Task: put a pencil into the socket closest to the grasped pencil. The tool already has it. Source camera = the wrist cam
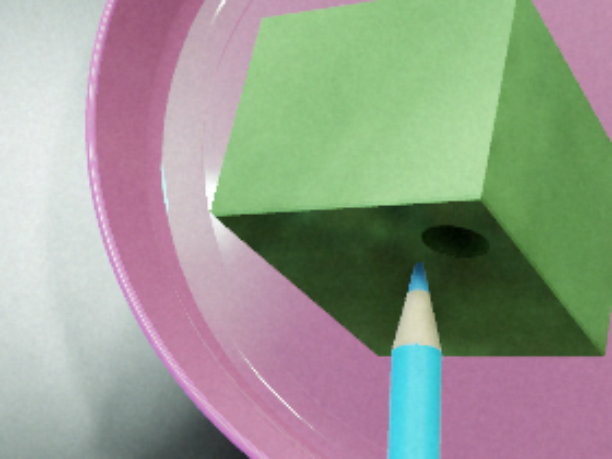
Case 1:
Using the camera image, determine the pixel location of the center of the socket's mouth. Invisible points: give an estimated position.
(455, 242)
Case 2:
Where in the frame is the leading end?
(419, 262)
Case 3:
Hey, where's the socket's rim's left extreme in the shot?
(420, 235)
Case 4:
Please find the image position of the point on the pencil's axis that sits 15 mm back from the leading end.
(416, 356)
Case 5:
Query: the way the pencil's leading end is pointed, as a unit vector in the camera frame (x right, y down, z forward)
[0.03, -0.92, 0.40]
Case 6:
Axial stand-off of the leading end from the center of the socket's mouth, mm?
2.1 mm
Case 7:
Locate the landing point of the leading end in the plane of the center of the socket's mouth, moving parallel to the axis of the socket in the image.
(421, 249)
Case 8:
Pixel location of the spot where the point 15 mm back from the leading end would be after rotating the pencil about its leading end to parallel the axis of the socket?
(401, 355)
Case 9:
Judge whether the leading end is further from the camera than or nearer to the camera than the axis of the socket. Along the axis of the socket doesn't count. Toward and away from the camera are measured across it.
further
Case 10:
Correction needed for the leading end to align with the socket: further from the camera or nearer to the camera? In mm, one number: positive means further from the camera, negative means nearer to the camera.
-4.6
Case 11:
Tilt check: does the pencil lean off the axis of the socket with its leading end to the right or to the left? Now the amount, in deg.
9° left
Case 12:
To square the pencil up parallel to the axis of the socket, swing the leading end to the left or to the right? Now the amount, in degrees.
9° right
